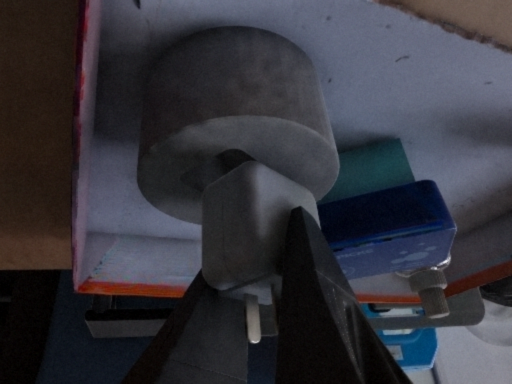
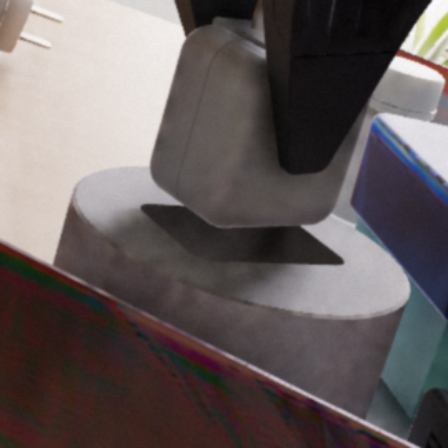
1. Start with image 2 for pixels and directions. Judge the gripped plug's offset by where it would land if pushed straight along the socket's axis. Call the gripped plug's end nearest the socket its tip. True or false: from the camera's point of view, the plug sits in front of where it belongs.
False
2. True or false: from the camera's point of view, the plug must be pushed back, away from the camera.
False
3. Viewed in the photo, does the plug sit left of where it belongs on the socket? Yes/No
Yes
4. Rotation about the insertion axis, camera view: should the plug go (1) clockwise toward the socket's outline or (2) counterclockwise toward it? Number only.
1
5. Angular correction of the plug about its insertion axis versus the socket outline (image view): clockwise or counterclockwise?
clockwise
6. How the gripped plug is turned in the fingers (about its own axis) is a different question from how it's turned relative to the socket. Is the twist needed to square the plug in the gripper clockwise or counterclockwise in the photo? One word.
clockwise
